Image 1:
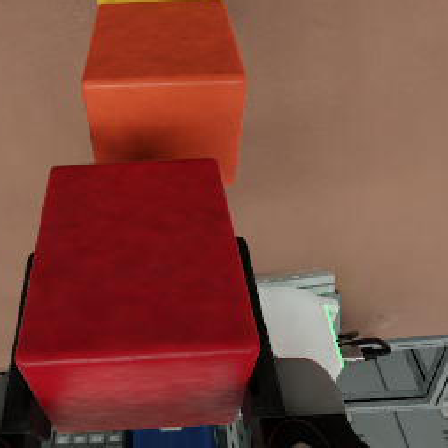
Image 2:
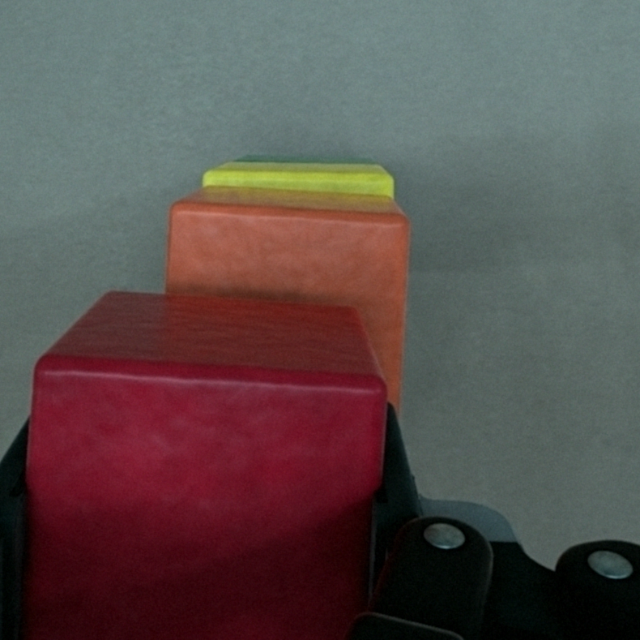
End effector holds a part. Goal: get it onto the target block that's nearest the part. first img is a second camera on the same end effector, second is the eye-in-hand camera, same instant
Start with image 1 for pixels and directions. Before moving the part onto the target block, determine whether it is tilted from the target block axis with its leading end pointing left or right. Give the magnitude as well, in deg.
3.0 degrees left

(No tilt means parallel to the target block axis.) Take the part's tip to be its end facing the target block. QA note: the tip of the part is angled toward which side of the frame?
Left

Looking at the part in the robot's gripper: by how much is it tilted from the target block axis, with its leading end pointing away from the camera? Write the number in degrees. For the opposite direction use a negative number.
0.2

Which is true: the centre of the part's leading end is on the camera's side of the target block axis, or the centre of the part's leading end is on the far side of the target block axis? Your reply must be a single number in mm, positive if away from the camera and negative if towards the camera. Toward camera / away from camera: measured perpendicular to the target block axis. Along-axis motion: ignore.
15

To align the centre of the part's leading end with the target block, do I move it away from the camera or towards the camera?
towards

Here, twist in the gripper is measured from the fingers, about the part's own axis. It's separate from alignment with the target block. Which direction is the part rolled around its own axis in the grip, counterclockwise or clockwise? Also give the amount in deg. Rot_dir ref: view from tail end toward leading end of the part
1.7 degrees clockwise
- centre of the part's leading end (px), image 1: [137, 208]
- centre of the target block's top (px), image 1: [165, 141]
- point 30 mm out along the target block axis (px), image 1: [167, 223]
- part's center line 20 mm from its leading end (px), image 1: [139, 270]
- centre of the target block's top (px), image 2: [282, 332]
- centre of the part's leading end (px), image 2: [222, 425]
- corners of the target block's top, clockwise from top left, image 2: [169, 202], [411, 217], [396, 463], [154, 446]
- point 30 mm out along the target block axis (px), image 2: [273, 373]
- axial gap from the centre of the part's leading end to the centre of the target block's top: 15 mm
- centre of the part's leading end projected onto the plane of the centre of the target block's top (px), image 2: [231, 400]
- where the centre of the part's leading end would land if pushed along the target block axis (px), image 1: [138, 170]
